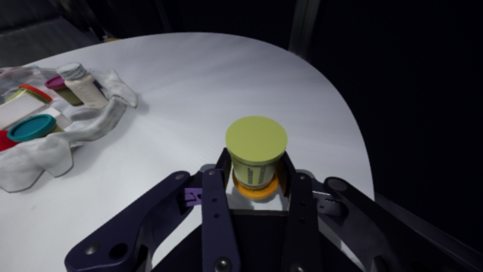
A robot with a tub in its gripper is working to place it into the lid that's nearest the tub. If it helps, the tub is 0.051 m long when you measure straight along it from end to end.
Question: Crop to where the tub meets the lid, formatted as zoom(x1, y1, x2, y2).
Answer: zoom(190, 100, 310, 220)
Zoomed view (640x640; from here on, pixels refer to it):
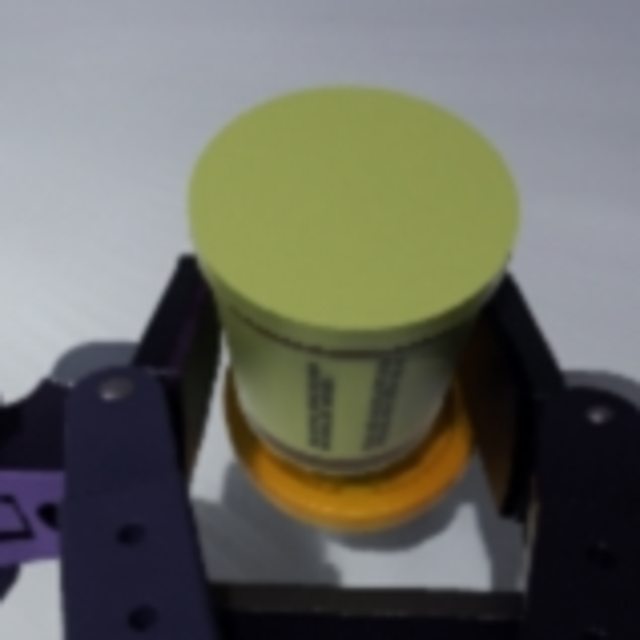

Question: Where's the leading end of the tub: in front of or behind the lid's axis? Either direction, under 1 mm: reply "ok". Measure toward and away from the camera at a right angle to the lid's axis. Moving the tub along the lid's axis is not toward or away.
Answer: In front

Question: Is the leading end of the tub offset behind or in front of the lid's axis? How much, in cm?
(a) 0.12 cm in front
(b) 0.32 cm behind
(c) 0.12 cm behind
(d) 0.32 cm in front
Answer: d

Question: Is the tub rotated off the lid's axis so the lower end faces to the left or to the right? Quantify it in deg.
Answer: 1 degree left

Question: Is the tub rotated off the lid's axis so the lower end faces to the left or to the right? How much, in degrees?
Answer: 1 degree left

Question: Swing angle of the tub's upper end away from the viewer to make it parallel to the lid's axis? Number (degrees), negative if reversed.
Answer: -2

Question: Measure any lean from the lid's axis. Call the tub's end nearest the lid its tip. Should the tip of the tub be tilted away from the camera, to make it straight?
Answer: Yes

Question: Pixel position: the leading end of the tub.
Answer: (338, 380)

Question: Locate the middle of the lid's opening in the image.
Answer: (351, 386)

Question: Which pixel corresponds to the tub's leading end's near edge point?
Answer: (334, 478)

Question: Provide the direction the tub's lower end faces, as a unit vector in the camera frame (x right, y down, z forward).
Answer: [0.03, 0.68, 0.73]

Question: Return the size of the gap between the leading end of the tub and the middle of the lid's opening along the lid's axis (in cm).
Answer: 0.82

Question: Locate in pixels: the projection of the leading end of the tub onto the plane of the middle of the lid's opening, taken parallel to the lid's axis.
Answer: (337, 401)

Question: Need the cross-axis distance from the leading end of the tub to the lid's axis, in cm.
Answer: 0.41
